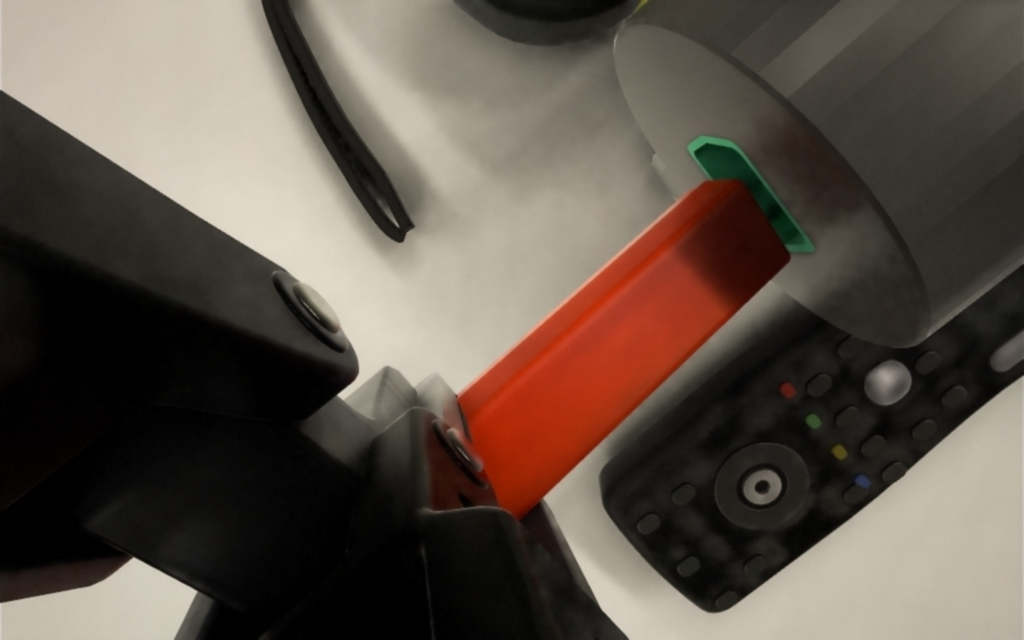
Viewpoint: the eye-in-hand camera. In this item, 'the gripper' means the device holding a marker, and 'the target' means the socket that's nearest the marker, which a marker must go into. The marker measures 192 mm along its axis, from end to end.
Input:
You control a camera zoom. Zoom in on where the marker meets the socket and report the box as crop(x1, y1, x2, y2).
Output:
crop(450, 20, 1000, 570)
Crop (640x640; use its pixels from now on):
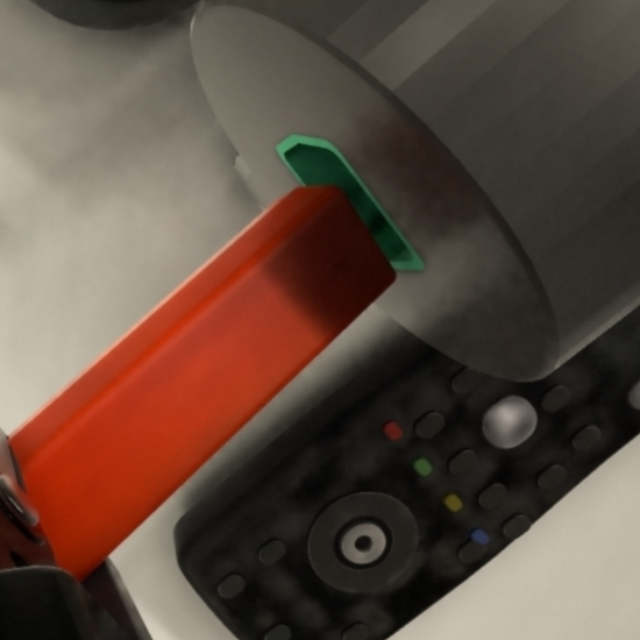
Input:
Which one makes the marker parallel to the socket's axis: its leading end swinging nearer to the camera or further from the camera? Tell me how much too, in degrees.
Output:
19° nearer
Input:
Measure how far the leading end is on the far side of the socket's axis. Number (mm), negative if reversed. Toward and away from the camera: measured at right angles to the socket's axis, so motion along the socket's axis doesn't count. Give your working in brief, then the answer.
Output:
Leading end at [333, 238], socket at [344, 203]
Gap along the axis ≈ 4.9 mm
Pushed straight in, it lands at [358, 217]
Its miss has a component of 0.9 px nearer to the camera
Scale that way ≈ 1.93 px/mm
Offset = 0.9 / 1.93 = 0.5 mm
Answer: -0.5
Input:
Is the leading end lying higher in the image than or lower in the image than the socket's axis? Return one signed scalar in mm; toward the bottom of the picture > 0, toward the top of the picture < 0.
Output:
2.9
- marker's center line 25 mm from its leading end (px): [220, 341]
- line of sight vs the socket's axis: 74°
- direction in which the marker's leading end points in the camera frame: [0.74, -0.64, 0.19]
